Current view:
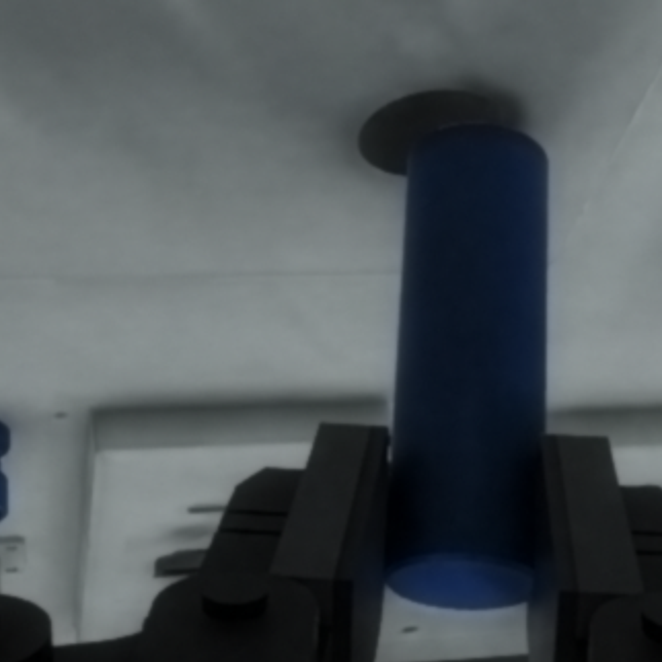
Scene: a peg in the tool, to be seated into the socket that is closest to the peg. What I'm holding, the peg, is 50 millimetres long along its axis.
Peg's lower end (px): (478, 160)
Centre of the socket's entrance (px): (431, 135)
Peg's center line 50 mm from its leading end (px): (460, 583)
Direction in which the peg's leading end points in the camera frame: [0.05, -0.88, 0.46]
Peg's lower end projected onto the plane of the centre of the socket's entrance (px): (472, 130)
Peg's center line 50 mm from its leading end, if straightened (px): (557, 579)
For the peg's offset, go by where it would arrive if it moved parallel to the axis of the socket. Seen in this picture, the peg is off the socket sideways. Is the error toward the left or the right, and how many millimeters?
Toward the right, 5 mm
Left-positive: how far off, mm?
-5 mm
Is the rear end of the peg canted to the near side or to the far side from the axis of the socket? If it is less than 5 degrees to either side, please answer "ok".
ok
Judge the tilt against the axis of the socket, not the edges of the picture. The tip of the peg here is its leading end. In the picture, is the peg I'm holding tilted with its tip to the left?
No
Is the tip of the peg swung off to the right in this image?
Yes.
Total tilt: 11.0 degrees
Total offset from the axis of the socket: 5 mm
